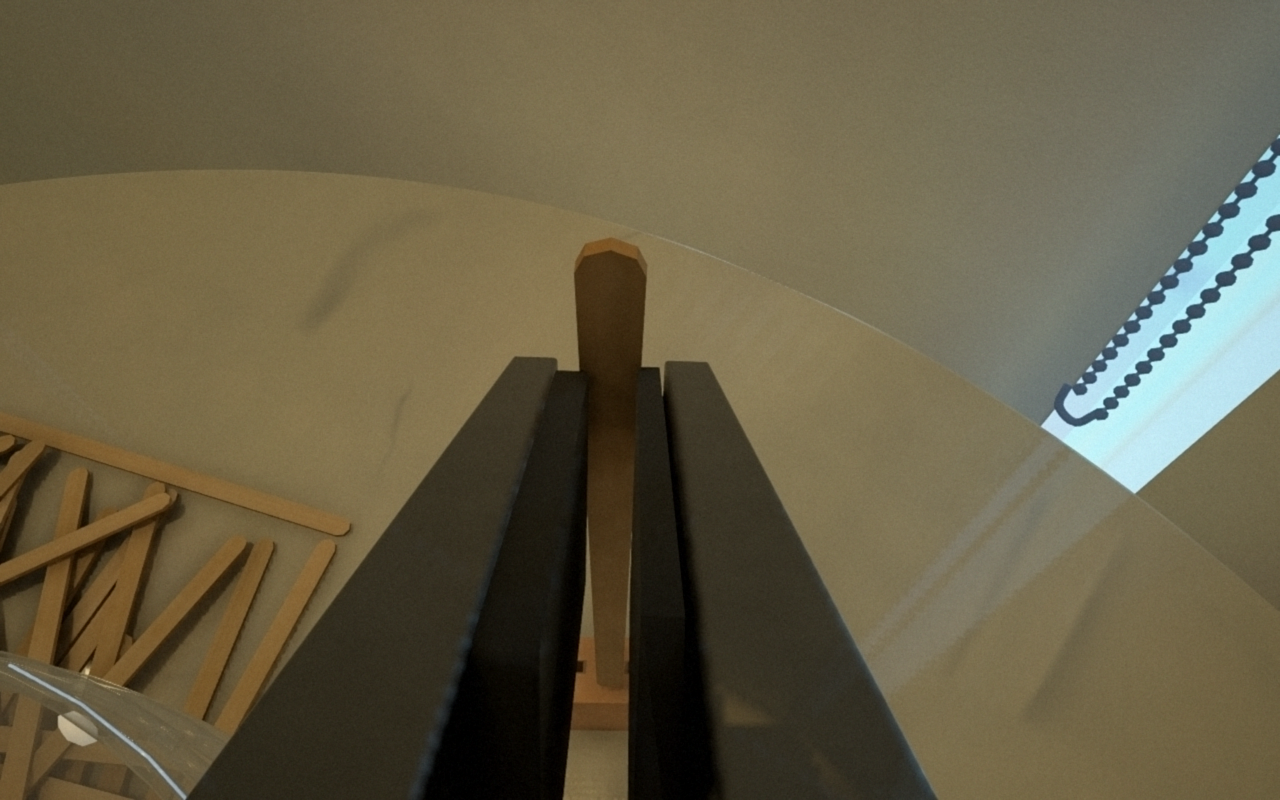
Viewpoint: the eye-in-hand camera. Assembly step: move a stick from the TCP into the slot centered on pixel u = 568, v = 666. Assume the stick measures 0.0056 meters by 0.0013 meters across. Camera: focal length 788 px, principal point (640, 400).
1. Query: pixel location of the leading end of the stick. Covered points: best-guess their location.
(609, 684)

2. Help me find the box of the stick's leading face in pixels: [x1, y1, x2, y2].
[599, 680, 620, 687]

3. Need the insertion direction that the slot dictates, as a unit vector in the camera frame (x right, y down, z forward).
[-0.02, 0.56, 0.83]

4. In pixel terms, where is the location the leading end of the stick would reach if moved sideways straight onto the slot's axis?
(567, 663)

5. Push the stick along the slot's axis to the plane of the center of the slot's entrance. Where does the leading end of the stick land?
(609, 687)

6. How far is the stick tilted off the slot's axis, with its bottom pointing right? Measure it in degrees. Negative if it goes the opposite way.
-0.6

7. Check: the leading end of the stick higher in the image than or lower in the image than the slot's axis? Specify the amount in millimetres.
4.4 mm lower

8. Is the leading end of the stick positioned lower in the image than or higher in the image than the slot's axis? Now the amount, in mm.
4.4 mm lower

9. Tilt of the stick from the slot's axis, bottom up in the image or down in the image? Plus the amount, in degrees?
1.2 degrees up

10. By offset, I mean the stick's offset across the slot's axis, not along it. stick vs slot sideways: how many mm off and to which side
9.5 mm, right

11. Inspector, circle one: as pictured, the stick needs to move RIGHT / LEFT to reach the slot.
Left
